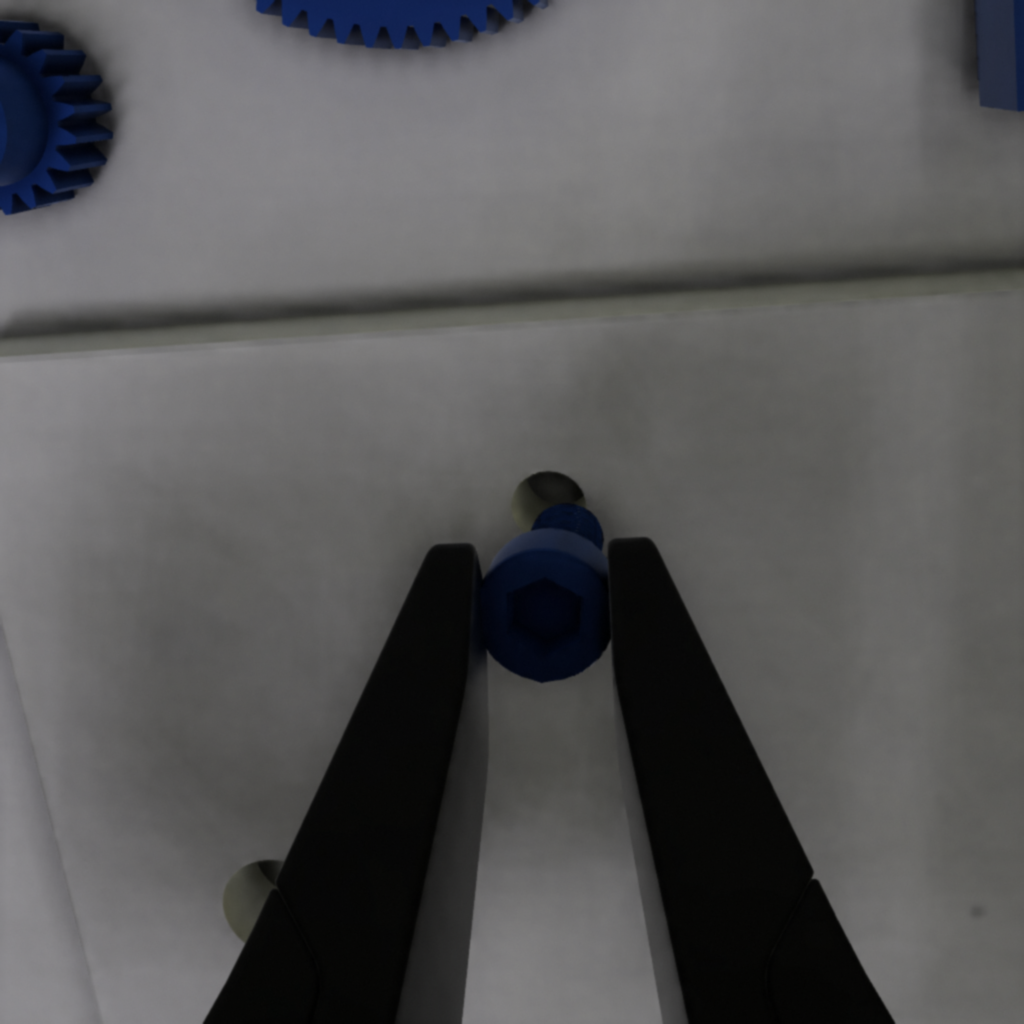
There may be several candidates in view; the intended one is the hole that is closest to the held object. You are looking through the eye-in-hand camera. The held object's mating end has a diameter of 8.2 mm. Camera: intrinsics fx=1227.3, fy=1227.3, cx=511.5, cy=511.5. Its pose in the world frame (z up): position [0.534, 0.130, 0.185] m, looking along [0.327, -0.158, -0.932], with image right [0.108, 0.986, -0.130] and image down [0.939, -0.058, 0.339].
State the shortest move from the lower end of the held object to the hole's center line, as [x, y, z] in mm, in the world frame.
[-0.3, -3.0, 0.0]

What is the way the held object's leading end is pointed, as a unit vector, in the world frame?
[0.10, -0.02, -0.99]

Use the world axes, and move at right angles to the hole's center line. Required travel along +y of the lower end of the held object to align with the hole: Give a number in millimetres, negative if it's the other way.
-3.0

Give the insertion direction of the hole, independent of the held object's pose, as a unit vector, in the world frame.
[0.00, 0.00, -1.00]

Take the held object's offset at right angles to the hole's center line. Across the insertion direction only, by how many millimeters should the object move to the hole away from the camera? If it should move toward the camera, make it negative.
+0.8 mm

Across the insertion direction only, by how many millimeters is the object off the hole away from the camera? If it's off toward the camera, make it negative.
-0.8 mm

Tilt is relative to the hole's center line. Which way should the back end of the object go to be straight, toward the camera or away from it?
Away from the camera, by 6°.

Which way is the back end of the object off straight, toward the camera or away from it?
Toward the camera, by 6°.
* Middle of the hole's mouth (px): [549, 507]
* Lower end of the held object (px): [567, 537]
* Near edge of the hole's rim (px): [558, 473]
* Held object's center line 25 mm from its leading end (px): [546, 606]
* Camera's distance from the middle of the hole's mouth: 14.9 cm
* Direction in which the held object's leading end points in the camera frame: [0.12, -0.24, 0.96]
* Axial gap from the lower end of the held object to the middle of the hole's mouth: 9.8 mm
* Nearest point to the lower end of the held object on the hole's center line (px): [540, 536]
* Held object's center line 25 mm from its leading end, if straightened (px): [543, 632]
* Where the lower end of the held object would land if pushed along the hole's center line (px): [574, 508]
